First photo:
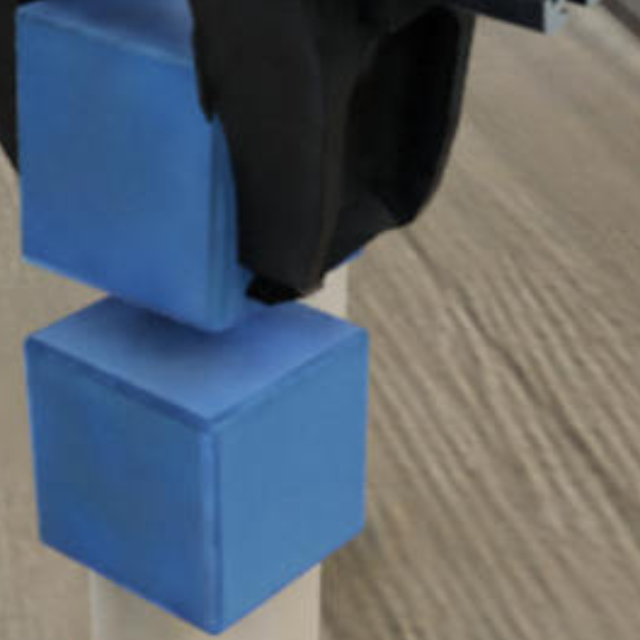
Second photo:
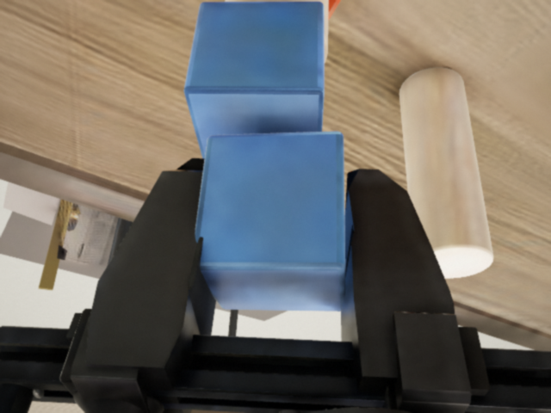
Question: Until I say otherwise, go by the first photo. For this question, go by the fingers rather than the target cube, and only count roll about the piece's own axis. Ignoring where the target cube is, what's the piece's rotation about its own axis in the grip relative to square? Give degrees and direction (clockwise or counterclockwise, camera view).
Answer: 6° counterclockwise

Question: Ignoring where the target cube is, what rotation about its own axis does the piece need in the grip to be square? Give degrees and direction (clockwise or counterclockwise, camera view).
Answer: 6° clockwise

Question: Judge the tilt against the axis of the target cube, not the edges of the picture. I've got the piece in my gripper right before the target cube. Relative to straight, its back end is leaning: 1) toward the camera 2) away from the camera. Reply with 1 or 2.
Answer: 2

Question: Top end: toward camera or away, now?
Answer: away

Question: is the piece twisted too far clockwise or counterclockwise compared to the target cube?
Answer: counterclockwise

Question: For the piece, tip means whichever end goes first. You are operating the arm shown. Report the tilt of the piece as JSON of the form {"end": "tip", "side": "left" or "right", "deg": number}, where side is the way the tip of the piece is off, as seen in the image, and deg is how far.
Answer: {"end": "tip", "side": "left", "deg": 3}

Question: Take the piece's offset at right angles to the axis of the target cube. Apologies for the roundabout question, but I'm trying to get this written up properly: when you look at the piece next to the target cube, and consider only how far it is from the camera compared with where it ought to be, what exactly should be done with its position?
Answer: Move it closer to the camera
